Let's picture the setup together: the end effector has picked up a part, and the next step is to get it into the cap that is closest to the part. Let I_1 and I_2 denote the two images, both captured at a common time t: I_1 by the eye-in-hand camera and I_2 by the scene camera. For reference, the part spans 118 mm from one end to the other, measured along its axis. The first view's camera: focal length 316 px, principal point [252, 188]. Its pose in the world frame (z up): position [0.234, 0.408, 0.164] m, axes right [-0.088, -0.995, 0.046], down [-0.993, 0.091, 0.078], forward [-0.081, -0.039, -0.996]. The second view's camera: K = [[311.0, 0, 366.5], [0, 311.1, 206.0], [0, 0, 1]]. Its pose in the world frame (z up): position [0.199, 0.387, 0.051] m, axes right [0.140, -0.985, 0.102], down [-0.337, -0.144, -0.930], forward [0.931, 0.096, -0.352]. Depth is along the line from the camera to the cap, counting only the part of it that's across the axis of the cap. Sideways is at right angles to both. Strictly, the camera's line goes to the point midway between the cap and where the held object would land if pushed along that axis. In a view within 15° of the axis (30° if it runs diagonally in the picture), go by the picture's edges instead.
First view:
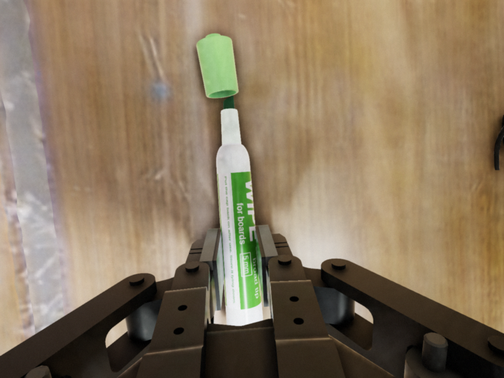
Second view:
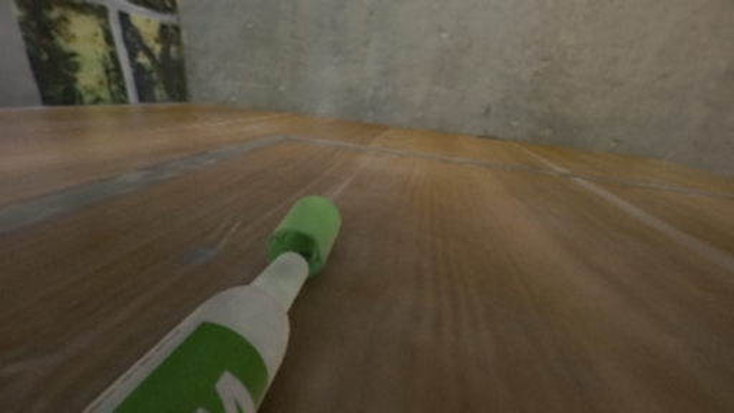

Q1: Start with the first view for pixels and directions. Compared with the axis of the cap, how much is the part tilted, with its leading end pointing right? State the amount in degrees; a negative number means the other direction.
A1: 5

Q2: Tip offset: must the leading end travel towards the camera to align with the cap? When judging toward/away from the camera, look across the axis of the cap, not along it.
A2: no

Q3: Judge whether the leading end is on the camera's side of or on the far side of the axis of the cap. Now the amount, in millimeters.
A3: camera's side, 1.8 mm

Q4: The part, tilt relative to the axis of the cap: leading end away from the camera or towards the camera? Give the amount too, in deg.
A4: away, 1°
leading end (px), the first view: [229, 95]
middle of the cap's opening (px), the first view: [222, 94]
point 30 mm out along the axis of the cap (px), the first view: [232, 156]
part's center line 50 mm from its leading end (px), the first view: [237, 200]
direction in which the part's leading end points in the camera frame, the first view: [-0.07, -1.00, -0.06]
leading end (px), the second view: [306, 253]
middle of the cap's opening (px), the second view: [295, 254]
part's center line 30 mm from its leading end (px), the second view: [244, 337]
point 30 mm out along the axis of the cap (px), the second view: [244, 341]
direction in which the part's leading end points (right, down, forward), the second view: [0.16, -0.31, 0.94]
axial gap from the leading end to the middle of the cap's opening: 1.7 mm
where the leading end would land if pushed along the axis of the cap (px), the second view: [307, 250]
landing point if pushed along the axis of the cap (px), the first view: [229, 92]
